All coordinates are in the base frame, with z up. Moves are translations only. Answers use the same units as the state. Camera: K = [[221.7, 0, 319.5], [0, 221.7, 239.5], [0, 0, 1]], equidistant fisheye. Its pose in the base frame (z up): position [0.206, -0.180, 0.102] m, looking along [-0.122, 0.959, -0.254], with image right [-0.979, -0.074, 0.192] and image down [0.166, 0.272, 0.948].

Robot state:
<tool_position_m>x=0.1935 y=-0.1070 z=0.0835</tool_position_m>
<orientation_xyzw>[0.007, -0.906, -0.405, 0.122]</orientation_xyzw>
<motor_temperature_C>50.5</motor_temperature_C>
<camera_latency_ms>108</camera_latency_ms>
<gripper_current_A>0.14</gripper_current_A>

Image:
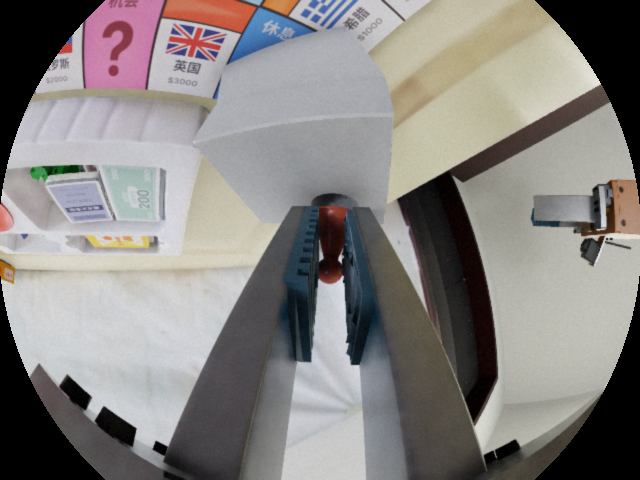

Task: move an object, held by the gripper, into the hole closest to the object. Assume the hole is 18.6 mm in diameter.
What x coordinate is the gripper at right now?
0.1935 m
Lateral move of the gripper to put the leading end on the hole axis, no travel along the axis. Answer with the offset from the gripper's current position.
x=0.0001 y=0.0020 z=0.0002
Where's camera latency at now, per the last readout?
108 ms
